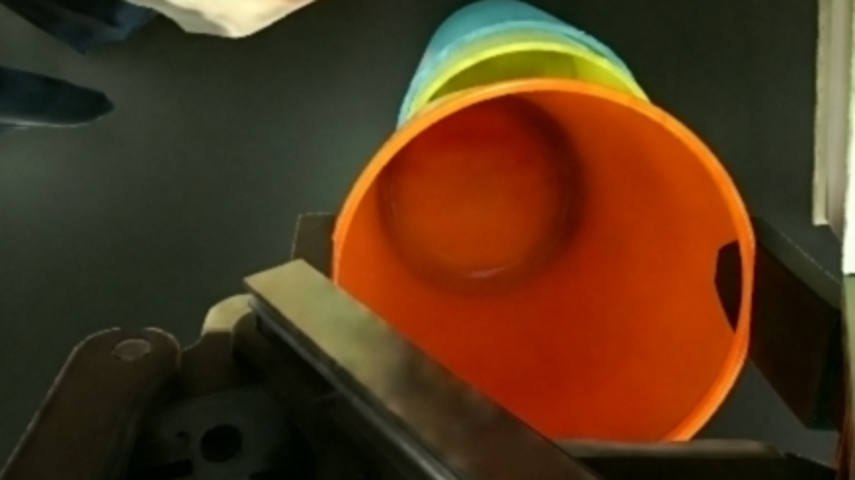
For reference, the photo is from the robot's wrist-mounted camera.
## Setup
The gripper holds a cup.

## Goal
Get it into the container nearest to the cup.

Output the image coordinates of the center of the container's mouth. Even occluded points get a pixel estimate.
(529, 172)
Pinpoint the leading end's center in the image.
(478, 189)
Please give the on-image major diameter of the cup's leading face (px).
188 px
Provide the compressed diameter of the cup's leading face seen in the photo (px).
182 px
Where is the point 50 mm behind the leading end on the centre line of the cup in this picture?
(509, 240)
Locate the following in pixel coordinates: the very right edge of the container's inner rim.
(658, 141)
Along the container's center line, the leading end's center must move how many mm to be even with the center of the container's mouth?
10.6 mm
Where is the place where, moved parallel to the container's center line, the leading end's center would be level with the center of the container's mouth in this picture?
(475, 173)
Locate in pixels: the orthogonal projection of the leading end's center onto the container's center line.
(534, 188)
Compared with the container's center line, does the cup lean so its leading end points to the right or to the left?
left
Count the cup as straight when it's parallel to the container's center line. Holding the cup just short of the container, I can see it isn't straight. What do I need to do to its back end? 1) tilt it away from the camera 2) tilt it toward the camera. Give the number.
1
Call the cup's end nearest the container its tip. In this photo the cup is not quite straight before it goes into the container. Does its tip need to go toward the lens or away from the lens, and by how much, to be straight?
Toward the lens, 11°
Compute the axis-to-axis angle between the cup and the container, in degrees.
13°
